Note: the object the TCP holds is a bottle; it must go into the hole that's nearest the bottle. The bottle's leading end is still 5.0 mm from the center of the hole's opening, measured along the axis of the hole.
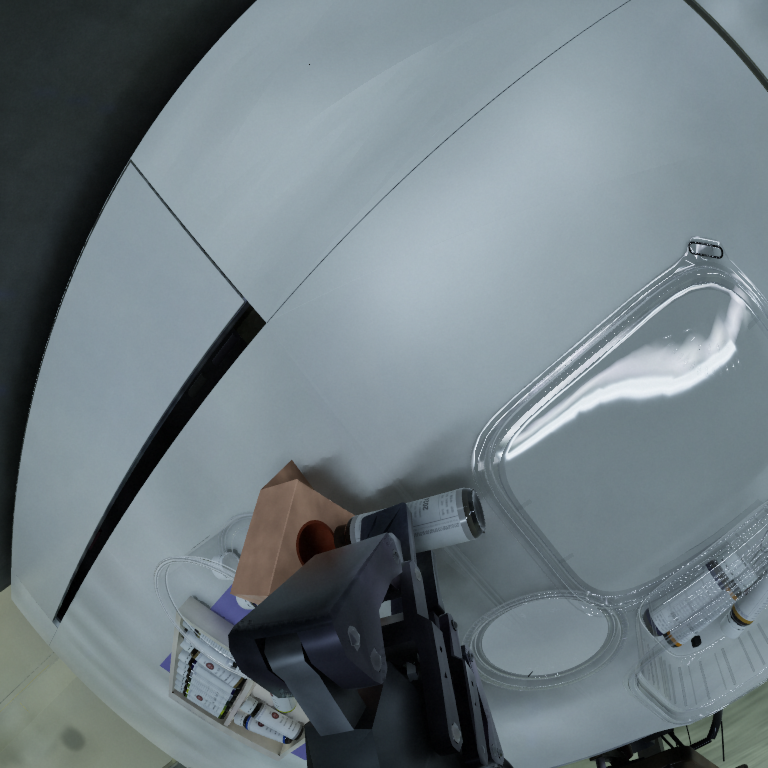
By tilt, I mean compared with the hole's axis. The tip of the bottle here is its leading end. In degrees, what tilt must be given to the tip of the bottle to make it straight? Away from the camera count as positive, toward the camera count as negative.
+13°
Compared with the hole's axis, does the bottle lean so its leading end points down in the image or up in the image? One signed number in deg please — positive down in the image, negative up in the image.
2
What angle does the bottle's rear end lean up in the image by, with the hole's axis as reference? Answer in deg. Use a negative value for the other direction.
2
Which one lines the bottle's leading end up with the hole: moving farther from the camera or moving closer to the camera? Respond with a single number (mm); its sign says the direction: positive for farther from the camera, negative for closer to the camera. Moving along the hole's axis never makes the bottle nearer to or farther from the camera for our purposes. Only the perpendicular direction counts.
-13.4
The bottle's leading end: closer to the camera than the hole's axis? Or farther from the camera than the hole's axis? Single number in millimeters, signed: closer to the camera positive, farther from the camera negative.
-13.4
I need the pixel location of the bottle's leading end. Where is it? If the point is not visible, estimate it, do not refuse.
(343,542)
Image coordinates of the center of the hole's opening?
(318,547)
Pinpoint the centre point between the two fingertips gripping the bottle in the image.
(400,537)
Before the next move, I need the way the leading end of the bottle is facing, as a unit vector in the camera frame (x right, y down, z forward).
[-0.89, 0.34, 0.31]
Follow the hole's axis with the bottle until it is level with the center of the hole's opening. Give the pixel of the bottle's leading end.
(336,543)
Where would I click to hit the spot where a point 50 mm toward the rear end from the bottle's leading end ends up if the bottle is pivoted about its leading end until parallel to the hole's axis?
(428,527)
